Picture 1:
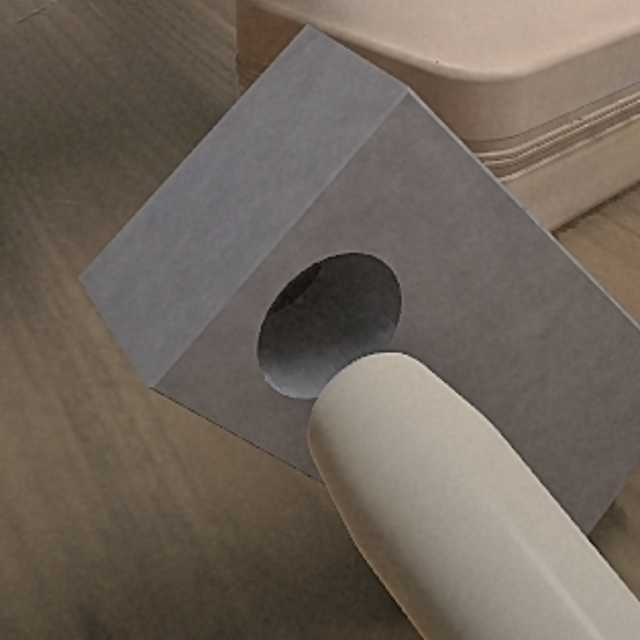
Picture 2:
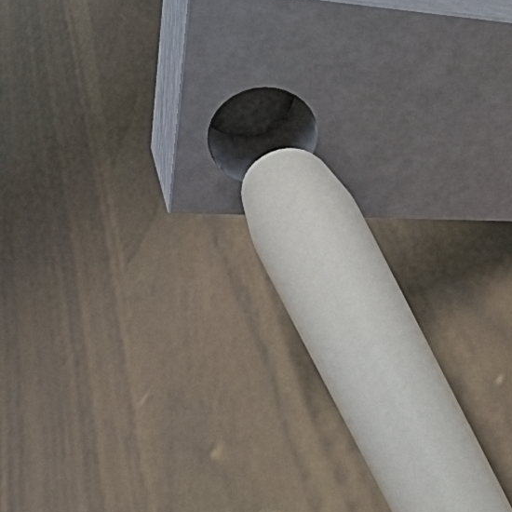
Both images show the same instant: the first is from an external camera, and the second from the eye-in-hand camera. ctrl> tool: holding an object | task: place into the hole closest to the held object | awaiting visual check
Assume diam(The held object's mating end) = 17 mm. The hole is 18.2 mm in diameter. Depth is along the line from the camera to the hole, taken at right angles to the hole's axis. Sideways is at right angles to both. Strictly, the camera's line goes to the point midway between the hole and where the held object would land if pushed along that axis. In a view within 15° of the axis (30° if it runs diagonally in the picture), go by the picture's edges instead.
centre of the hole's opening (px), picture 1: (332, 326)
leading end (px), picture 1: (357, 396)
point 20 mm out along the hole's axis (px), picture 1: (427, 426)
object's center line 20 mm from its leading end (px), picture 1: (460, 528)
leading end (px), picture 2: (281, 178)
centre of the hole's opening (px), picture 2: (263, 136)
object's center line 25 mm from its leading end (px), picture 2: (326, 267)
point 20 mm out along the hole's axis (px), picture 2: (288, 194)
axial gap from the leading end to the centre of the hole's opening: 0.8 cm
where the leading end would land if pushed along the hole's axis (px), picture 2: (271, 155)
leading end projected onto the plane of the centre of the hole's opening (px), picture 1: (322, 356)
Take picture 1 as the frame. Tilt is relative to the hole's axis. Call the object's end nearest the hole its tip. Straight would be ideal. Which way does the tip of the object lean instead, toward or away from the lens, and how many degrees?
Toward the lens, 4.9°
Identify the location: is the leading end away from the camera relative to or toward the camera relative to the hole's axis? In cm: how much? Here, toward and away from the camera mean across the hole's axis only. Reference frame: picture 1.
away, 0.2 cm
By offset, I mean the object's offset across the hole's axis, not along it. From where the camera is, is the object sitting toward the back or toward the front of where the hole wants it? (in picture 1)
back
